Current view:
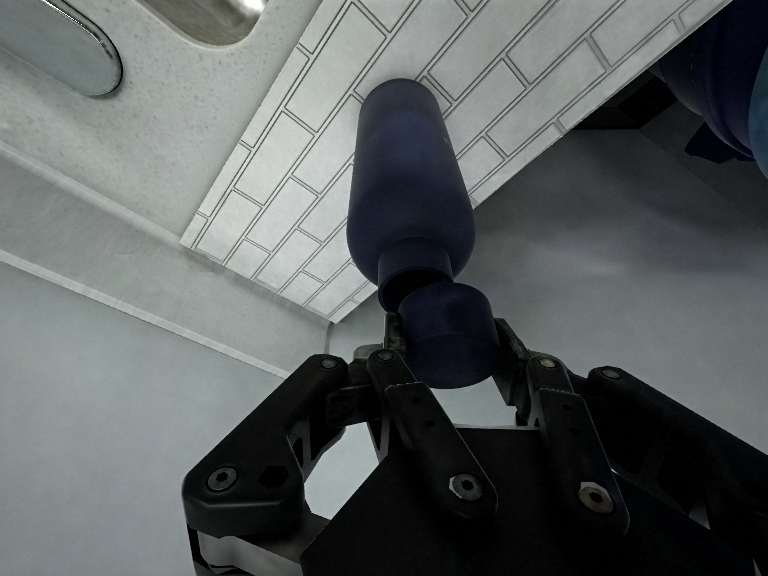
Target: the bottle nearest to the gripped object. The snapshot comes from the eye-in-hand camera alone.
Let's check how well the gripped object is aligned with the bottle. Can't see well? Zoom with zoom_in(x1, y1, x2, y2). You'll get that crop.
zoom_in(310, 210, 540, 440)
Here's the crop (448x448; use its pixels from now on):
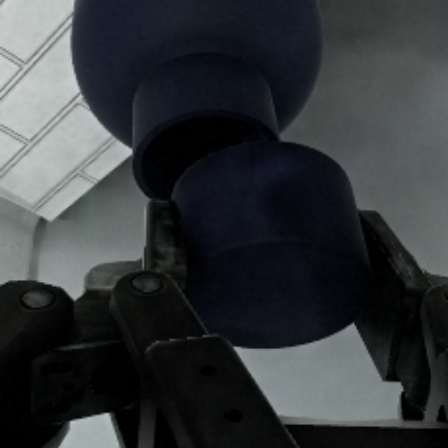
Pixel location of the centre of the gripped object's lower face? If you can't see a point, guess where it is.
(259,201)
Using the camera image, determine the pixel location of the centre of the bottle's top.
(207,166)
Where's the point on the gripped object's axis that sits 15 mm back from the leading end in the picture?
(265,253)
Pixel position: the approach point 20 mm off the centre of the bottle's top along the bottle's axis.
(214,230)
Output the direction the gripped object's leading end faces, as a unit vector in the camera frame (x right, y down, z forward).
[0.02, -0.72, 0.69]
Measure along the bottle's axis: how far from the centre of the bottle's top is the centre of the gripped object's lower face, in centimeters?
0.85 cm
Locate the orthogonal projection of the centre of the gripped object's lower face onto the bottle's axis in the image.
(210,192)
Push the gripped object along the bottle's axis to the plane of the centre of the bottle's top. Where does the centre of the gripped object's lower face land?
(255,175)
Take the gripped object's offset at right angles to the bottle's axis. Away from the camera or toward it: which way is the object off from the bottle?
away
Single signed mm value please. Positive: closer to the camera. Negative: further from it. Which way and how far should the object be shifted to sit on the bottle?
5.2
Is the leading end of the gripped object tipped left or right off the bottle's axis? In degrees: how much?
2° right
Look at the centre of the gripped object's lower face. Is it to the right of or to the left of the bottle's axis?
right
